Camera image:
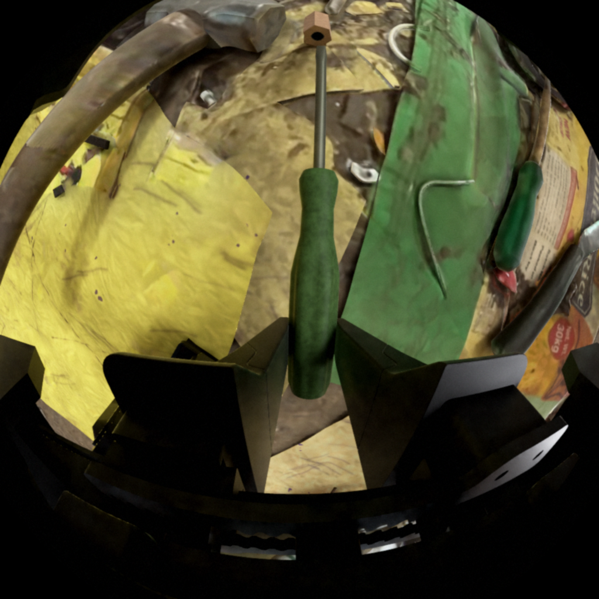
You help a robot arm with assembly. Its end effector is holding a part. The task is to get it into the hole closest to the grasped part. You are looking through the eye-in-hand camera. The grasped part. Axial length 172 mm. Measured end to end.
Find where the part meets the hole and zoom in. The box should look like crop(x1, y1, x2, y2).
crop(270, 0, 370, 100)
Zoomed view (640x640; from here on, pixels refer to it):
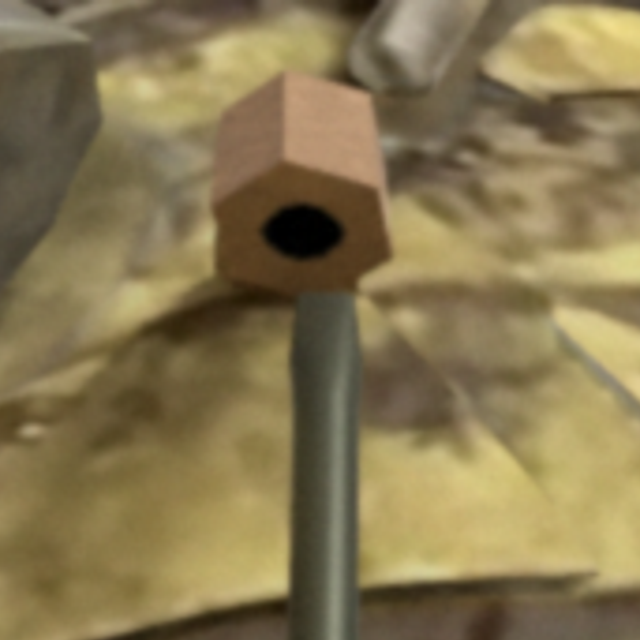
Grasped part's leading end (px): [326, 295]
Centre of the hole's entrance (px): [303, 232]
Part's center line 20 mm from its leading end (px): [325, 467]
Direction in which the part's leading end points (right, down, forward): [0.04, -0.97, -0.24]
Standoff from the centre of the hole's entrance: 22.5 mm
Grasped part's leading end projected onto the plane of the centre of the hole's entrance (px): [323, 200]
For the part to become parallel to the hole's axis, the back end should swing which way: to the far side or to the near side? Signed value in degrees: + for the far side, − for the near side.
-18
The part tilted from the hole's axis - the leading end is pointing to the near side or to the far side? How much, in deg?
18 deg to the near side
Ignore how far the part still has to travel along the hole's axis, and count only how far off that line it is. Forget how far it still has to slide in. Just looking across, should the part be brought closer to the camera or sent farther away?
farther away
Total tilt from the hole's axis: 18 deg
